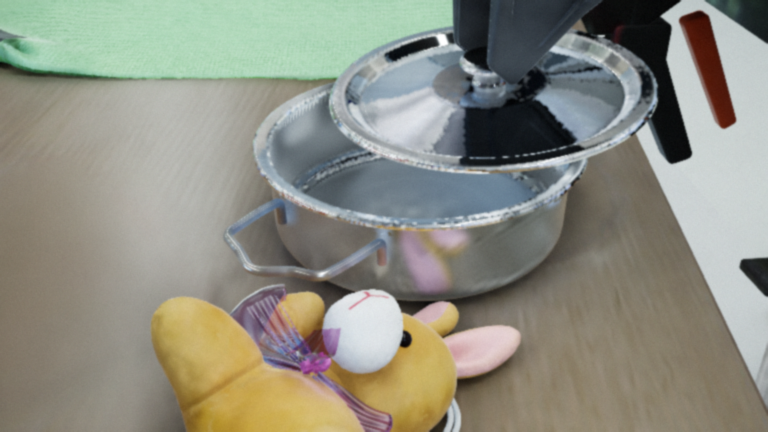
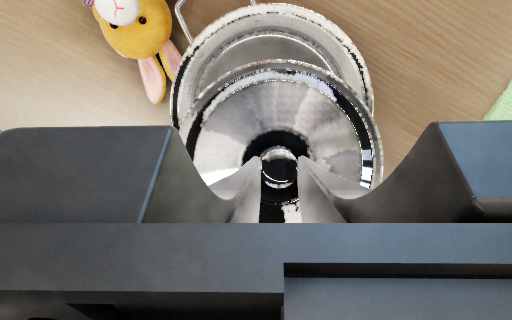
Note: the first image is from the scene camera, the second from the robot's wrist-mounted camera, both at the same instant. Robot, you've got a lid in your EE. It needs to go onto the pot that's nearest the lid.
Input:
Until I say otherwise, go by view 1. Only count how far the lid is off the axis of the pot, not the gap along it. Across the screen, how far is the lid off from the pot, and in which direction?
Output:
20.6 mm to the right
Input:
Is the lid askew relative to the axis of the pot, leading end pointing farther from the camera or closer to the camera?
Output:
farther
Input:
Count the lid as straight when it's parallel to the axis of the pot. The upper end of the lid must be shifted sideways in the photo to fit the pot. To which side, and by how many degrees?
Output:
Right, 4°
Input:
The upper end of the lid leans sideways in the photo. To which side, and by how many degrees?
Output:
Left, 4°
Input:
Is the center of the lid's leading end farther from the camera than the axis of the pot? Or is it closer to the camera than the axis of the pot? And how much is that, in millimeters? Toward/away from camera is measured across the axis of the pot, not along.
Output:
15.0 mm farther
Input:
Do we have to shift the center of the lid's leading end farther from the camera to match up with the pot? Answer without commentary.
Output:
no
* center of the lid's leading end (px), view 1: [489, 93]
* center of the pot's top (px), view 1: [419, 135]
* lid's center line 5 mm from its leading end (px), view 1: [489, 79]
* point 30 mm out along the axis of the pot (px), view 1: [420, 38]
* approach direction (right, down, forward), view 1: [0.01, 0.84, 0.54]
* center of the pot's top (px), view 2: [271, 111]
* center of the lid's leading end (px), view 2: [277, 165]
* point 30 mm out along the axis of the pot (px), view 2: [274, 114]
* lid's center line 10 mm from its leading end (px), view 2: [278, 168]
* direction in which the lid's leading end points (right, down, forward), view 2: [0.01, -0.10, 1.00]
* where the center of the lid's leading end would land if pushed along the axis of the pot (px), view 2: [276, 163]
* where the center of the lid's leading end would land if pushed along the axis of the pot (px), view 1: [488, 115]
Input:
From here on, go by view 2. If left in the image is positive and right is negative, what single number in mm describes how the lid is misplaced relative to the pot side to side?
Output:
-2.9 mm
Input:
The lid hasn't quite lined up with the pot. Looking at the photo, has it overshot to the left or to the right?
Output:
It has overshot to the right.
